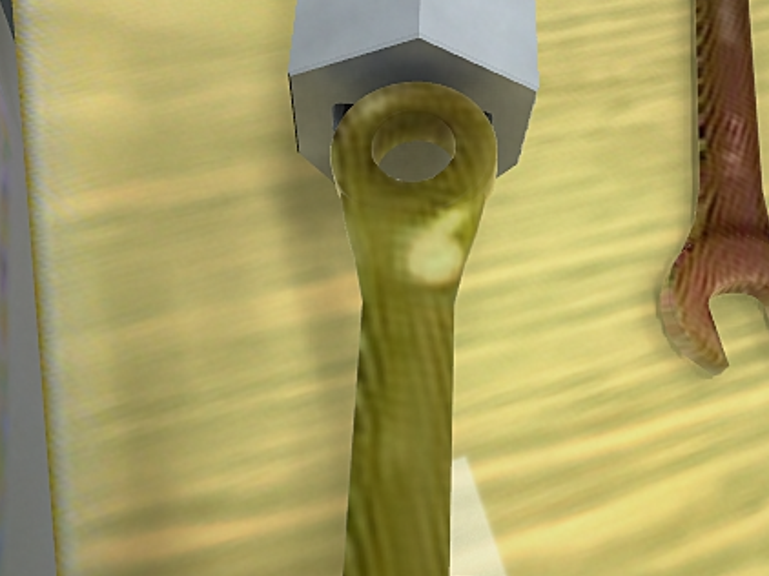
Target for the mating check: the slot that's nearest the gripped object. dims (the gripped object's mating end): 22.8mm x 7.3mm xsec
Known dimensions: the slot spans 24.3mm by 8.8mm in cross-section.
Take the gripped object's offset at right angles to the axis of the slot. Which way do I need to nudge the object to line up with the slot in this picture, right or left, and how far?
Left, 1 mm

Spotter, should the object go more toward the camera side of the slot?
No

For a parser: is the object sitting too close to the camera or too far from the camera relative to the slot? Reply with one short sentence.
It is too close to the camera.

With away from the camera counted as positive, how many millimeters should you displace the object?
8 mm

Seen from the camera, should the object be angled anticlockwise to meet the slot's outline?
No

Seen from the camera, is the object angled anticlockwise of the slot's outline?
Yes

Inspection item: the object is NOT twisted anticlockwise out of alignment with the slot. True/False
False
